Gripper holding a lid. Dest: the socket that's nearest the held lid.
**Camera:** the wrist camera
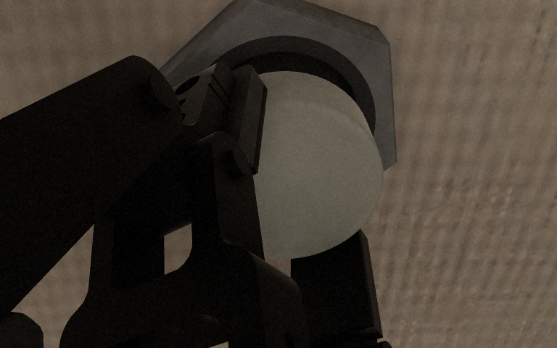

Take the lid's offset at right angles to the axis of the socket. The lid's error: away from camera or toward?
Toward the camera.
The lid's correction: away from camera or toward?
Away from the camera.
